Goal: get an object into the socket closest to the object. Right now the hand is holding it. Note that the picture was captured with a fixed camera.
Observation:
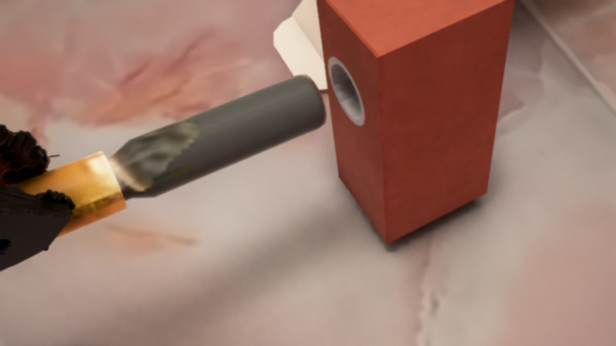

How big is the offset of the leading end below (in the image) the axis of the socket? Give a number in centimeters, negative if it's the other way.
-0.17
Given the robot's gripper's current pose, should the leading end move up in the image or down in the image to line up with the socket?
down
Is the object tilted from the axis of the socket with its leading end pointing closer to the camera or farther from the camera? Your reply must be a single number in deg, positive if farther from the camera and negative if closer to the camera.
7
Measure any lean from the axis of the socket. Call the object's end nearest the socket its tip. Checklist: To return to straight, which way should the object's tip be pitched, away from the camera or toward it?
The tip should be pitched 7° toward the camera.
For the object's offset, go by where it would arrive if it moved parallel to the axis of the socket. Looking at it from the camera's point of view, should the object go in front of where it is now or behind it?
behind
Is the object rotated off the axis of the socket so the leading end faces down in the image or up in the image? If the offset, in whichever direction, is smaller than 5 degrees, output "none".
none
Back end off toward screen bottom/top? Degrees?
Toward screen top, 2°
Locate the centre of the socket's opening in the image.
(345, 91)
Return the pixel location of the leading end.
(312, 100)
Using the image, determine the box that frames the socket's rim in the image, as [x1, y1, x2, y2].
[331, 63, 361, 119]
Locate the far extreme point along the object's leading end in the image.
(303, 104)
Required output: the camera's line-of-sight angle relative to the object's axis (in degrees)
69 degrees
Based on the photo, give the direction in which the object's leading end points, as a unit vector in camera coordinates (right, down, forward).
[0.87, -0.38, 0.32]
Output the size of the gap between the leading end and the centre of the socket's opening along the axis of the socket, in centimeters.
1.11 cm
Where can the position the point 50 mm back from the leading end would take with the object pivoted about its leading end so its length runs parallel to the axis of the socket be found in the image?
(148, 174)
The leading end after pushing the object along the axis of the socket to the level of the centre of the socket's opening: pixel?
(346, 84)
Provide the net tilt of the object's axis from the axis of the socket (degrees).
7 degrees
